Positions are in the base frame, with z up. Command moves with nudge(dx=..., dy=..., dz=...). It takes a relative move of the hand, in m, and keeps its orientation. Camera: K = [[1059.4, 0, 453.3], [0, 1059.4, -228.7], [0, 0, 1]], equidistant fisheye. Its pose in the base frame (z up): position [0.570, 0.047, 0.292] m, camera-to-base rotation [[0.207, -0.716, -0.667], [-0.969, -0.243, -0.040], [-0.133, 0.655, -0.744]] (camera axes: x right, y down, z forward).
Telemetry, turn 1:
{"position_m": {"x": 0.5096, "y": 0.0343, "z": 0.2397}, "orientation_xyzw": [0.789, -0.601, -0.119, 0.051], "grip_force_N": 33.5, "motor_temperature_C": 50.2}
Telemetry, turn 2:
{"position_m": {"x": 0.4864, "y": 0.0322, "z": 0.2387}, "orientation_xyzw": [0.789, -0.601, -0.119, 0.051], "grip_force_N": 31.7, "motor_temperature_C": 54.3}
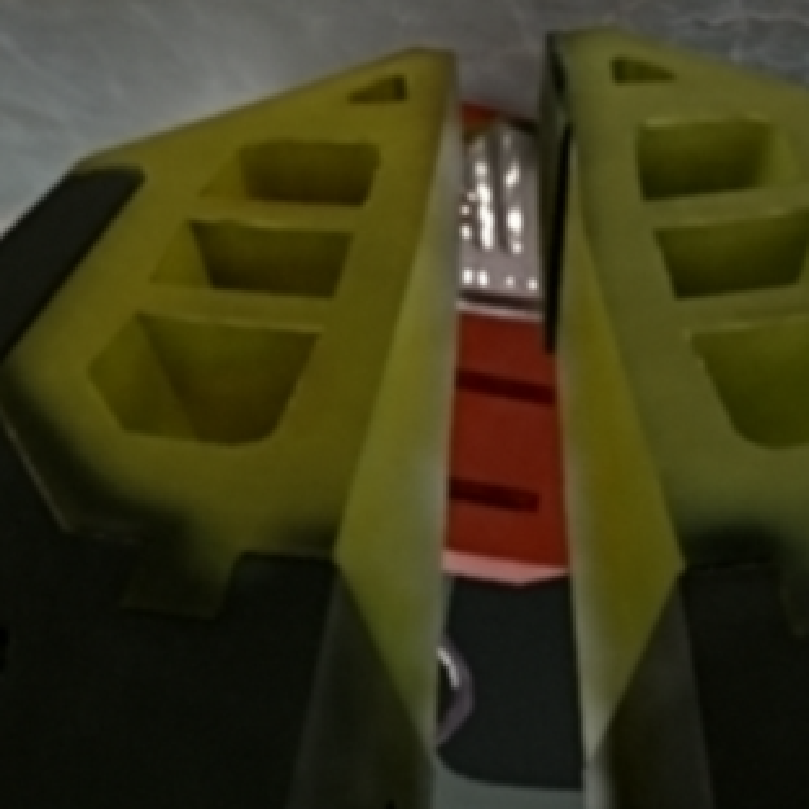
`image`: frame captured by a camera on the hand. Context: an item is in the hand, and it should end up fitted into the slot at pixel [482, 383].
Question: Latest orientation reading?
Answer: [0.789, -0.601, -0.119, 0.051]
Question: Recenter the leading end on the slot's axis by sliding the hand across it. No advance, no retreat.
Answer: nudge(dx=0.0000, dy=-0.0090, dz=-0.0056)
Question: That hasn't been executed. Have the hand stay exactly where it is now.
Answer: nudge(dx=0.0000, dy=0.0000, dz=0.0000)
